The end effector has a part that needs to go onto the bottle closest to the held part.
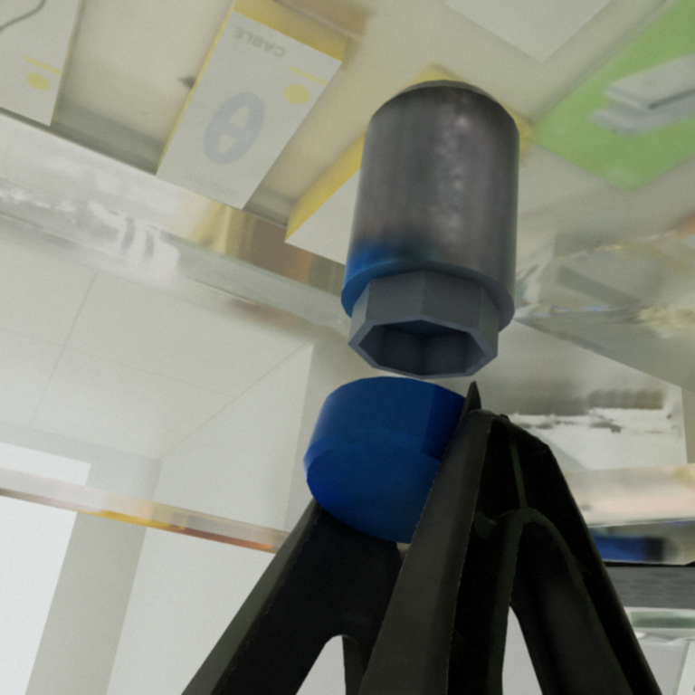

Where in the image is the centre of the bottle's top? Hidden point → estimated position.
(421, 350)

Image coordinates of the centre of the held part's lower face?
(408, 437)

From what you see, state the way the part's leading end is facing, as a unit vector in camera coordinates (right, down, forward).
[0.24, -0.72, 0.64]

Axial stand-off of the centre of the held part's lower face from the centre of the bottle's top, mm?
11.2 mm

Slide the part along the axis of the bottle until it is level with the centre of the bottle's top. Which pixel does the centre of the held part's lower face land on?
(415, 364)

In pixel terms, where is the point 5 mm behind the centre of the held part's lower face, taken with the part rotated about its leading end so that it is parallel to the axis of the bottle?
(405, 472)

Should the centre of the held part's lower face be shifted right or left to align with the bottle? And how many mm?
Right, 0.6 mm

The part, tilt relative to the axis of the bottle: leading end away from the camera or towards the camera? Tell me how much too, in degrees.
Away, 16°

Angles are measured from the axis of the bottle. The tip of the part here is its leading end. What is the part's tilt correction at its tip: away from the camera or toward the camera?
The tip needs 16° toward the camera.

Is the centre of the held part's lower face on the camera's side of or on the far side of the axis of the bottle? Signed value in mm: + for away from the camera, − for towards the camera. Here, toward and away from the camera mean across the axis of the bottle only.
+4.9

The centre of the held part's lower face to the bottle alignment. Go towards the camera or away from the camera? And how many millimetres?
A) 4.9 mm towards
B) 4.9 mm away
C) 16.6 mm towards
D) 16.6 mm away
A

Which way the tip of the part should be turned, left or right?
It should be turned to the left.

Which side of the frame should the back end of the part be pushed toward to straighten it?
Right

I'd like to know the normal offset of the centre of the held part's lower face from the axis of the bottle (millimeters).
4.9 mm
